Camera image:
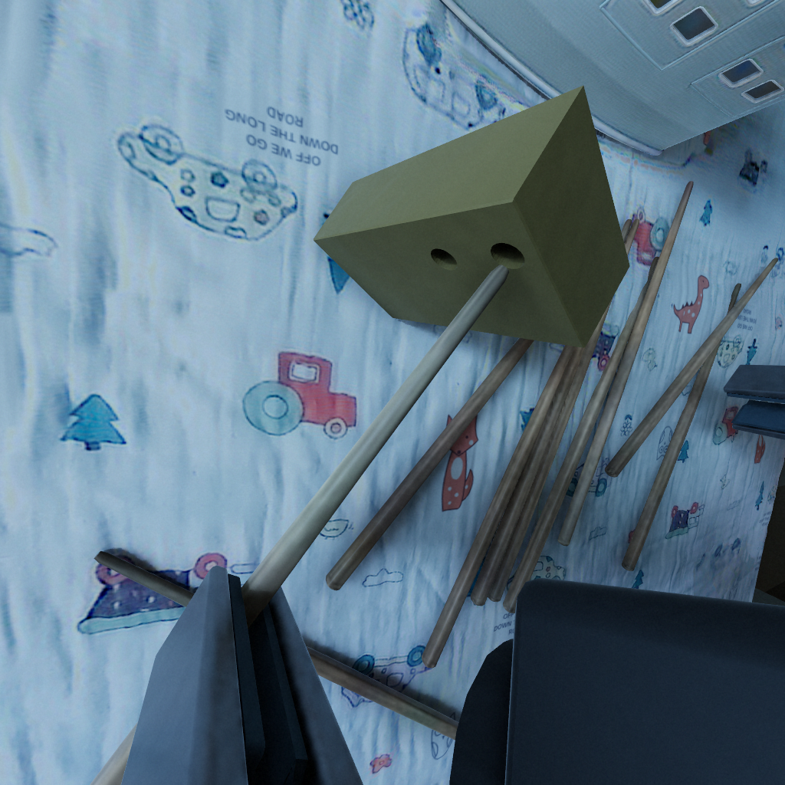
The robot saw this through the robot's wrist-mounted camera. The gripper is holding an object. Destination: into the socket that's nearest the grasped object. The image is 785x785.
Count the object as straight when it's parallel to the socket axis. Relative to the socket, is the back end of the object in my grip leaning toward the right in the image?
No
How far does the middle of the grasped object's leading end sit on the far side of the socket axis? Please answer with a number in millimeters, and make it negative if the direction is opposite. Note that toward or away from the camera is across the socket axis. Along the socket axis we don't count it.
-0.6
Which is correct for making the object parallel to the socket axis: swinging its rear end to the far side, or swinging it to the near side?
near side
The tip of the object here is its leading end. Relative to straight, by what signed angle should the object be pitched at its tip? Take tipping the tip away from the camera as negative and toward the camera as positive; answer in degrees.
-10°
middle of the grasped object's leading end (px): [503, 269]
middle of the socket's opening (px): [507, 256]
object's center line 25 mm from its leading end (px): [430, 365]
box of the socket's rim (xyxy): [490, 242, 524, 269]
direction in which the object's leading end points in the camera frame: [0.60, -0.79, -0.07]
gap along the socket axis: 3.2 mm
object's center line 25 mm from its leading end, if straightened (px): [443, 369]
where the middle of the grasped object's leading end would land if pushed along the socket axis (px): [511, 256]
